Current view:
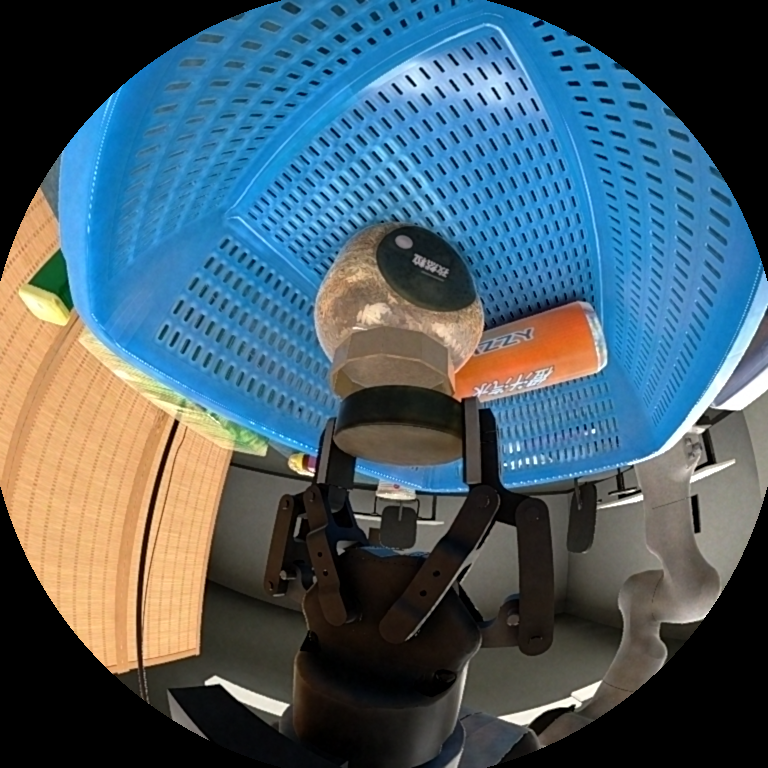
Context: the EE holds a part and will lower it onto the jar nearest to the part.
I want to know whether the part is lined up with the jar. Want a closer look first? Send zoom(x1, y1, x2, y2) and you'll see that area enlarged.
zoom(260, 210, 530, 480)
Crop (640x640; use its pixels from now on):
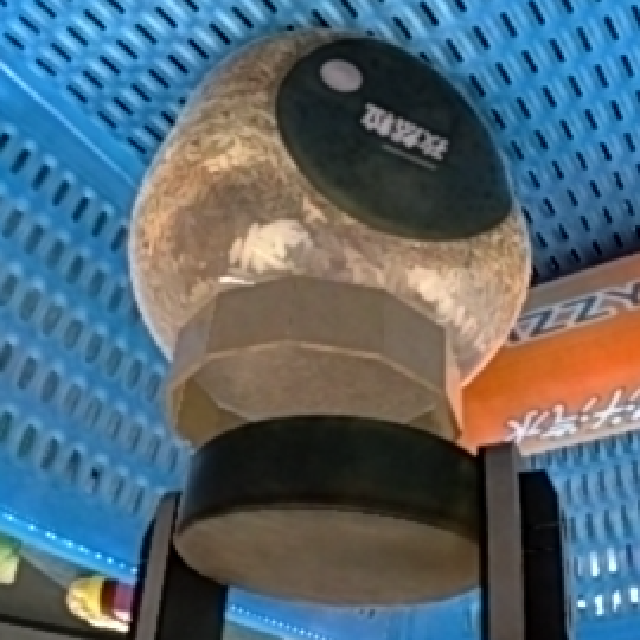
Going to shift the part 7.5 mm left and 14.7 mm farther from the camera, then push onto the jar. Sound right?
Not yet. That move goes the wrong way. Move the part 7.5 mm left and 14.7 mm closer to the camera. Then guide it straight on.
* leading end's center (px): [341, 491]
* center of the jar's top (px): [309, 431]
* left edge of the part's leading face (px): [189, 476]
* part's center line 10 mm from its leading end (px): [337, 535]
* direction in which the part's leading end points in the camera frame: [0.10, -0.85, 0.51]
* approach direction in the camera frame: [0.10, -0.86, 0.50]
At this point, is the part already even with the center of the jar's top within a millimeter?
no
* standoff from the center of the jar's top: 5.9 mm
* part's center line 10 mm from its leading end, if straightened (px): [337, 536]
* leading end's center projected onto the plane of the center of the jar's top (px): [343, 467]
